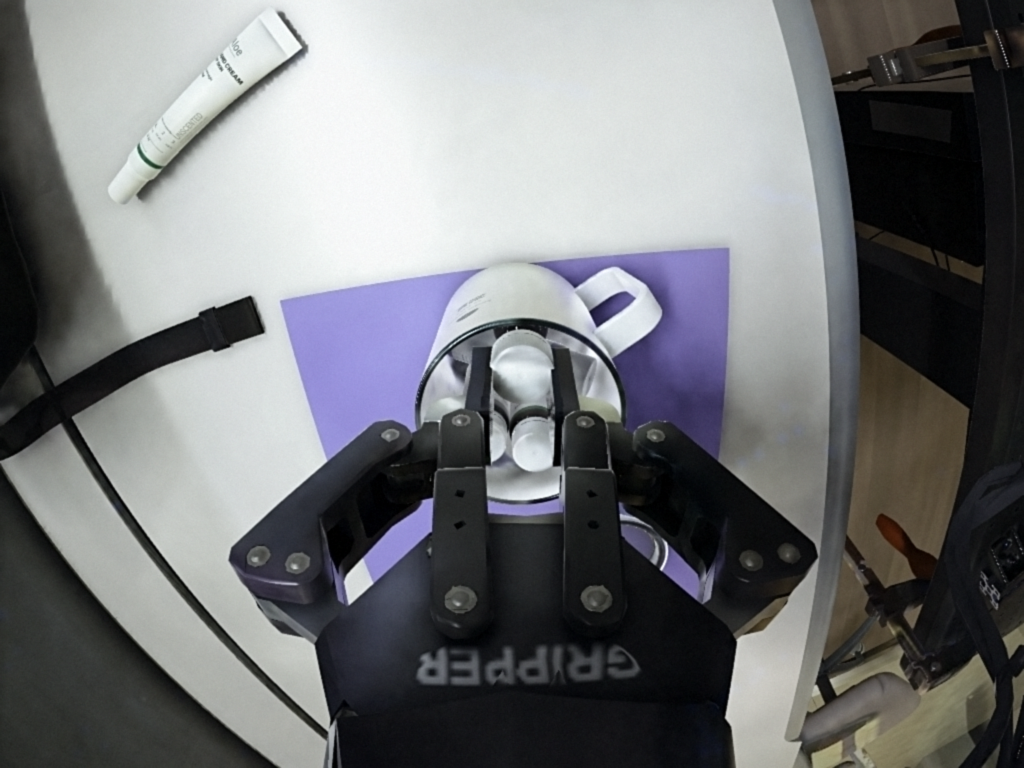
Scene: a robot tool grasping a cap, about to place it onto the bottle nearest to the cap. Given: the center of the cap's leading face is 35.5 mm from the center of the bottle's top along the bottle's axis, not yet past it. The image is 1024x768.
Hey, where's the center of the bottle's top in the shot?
[521, 335]

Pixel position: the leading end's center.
[521, 358]

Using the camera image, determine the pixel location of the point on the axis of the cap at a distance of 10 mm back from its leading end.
[521, 371]

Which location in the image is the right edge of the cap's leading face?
[553, 356]

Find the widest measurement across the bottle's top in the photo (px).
40

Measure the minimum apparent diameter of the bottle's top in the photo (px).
37

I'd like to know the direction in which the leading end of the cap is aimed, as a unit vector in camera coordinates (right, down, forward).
[0.00, -0.44, 0.90]

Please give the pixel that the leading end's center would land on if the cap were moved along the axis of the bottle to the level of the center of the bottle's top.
[519, 324]

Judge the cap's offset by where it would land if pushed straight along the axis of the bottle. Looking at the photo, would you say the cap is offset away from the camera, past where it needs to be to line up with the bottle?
No

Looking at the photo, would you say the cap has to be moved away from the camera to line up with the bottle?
Yes

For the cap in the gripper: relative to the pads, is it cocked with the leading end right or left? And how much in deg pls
0.0°
